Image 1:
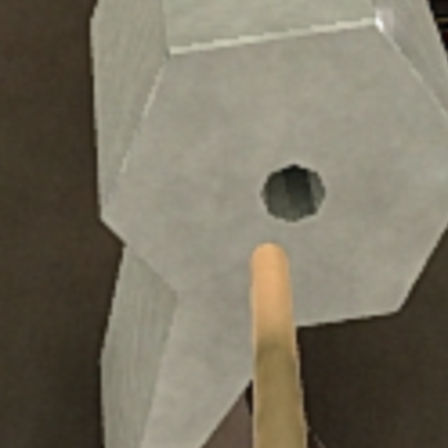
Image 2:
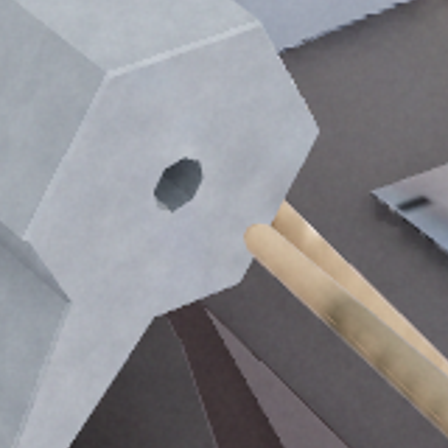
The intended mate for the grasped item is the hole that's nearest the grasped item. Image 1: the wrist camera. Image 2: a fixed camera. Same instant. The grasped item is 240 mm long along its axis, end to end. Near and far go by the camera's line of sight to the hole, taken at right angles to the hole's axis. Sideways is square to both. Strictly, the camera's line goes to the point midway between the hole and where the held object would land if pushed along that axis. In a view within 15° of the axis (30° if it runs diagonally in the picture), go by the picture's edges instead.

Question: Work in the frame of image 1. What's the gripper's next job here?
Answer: Tilt the grasped item's rear end 4 deg right, pivoting on its leading end. Move the grasped item 3.2 mm right and 5.1 mm away from the camera. Then slide it straight in.
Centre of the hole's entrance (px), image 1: (293, 193)
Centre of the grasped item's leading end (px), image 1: (268, 252)
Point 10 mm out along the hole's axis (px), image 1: (305, 253)
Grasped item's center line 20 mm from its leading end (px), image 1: (277, 398)
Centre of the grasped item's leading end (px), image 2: (252, 232)
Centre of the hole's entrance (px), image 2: (178, 184)
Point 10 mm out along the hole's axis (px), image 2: (238, 232)
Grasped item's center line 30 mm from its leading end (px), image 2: (439, 398)
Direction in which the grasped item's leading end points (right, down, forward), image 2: [-0.58, -0.50, 0.64]
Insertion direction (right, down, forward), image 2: [-0.62, -0.49, 0.61]
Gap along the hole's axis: 16.0 mm
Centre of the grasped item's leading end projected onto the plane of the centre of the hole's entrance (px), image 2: (153, 154)
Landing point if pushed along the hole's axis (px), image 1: (251, 153)
